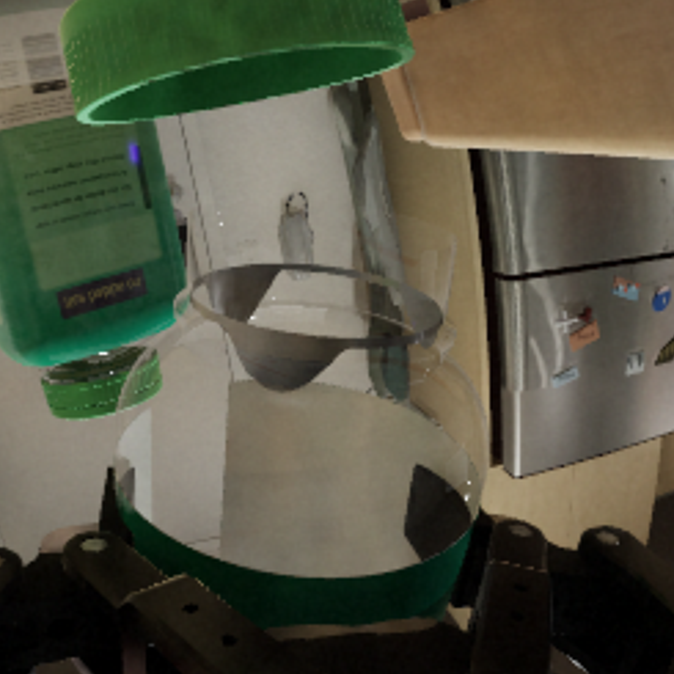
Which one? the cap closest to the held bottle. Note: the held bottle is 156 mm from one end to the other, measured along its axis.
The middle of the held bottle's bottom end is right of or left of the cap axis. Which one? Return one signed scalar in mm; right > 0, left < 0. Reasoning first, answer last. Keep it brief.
Leading end at (323, 219), cap at (244, 82)
Gap along the axis ≈ 27.1 mm
Pushed straight in, it lands at (296, 78)
Its miss has a component of 51.4 px right
Scale that way ≈ 5.61 px/mm
Offset = 51.4 / 5.61 = 9.2 mm
=> 9.2
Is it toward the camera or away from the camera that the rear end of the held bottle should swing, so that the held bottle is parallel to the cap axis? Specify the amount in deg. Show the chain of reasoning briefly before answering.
If it were straight, the held bottle would be seen about 95° from end-on
It's seen about 99° from end-on
Its rear end leans 99 - 95 = 4° away from the camera, so its leading end points toward the camera
=> toward, 4 deg
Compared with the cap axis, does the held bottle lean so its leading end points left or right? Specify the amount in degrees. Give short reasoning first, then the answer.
Leading end at (323, 219)
50 mm back along its center line: (300, 453)
If it were straight, that would be at (354, 461)
The difference has a component of 52.8 px left
At about 4.68 px/mm, that's 52.8 / 4.68 = 11.3 mm
Its rear end leans asin(11.3 / 50) = 13° that way, so its leading end points right
=> right, 13 deg
